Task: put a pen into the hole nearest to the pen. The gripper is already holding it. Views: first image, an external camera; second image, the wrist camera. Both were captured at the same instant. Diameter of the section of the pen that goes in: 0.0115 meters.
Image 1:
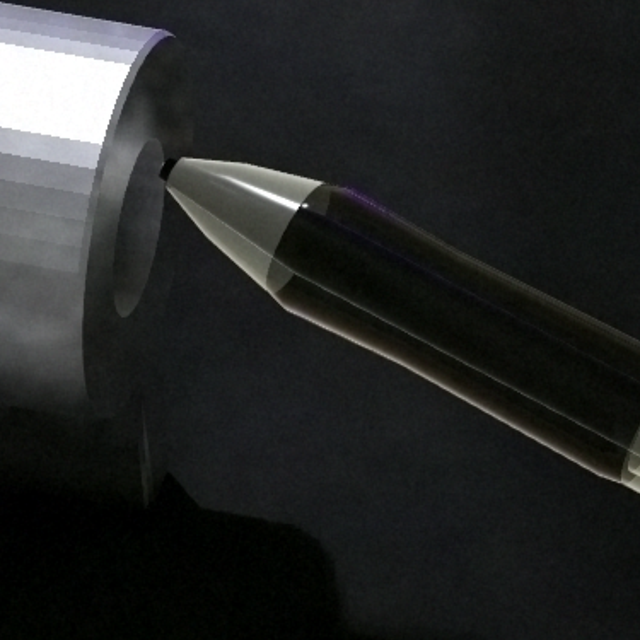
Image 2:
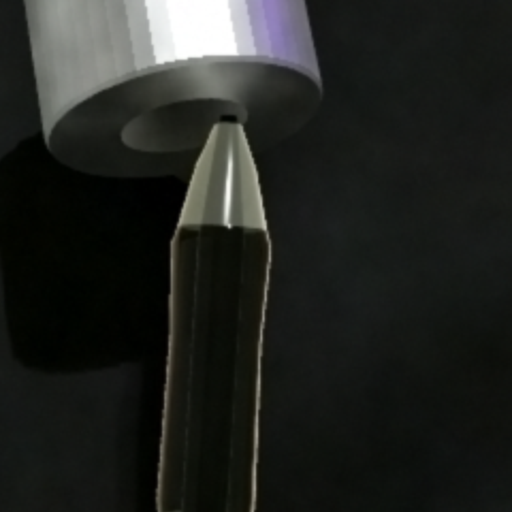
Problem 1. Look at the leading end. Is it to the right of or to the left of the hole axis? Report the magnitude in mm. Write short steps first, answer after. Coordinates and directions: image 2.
Leading end at (228, 112), hole at (184, 126)
Gap along the axis ≈ 0.3 mm
Pushed straight in, it lands at (228, 110)
Its miss has a component of 46.4 px to the right
Scale that way ≈ 8.59 px/mm
Offset = 46.4 / 8.59 = 5.4 mm
Final answer: Right, 5.4 mm
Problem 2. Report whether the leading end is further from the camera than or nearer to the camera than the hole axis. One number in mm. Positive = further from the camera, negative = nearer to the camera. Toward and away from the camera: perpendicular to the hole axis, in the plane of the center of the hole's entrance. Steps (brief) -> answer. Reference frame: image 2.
Image 2: leading end at (228, 112), hole at (184, 126)
Image 1: leading end at (160, 166), hole at (139, 227)
Let g be the gap along the axis, d the offset away from image 2's camera, and s the offset to the right in image 2
s ≈ 5.4 mm
In image 2 it looks -0.7 mm out along the axis: 0.93 g + 0.37 d - 0.01 s = -0.7
In image 1 it looks -5.3 mm across the axis (down is positive): 0.75 d - 0.66 s = -5.3
Solving: g = 0.2 mm, d = -2.3 mm
Final answer: -2.3
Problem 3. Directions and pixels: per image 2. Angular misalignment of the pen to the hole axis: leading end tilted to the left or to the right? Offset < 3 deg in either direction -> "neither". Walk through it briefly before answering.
Leading end at (228, 112)
30 mm back along its center line: (213, 371)
If it were straight, that would be at (276, 365)
The difference has a component of 63.2 px to the left
At about 8.9 px/mm, that's 63.2 / 8.9 = 7.1 mm
Its tail end leans asin(7.1 / 30) = 14° that way, so its leading end points to the right
Final answer: Right
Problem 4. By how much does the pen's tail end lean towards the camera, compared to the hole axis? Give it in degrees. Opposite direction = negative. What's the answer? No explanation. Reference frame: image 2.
-11
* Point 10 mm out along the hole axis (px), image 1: (254, 247)
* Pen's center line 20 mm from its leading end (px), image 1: (365, 274)
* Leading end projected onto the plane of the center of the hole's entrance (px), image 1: (157, 165)
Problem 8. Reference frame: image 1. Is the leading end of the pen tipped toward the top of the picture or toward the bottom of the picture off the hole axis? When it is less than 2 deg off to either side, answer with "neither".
Up
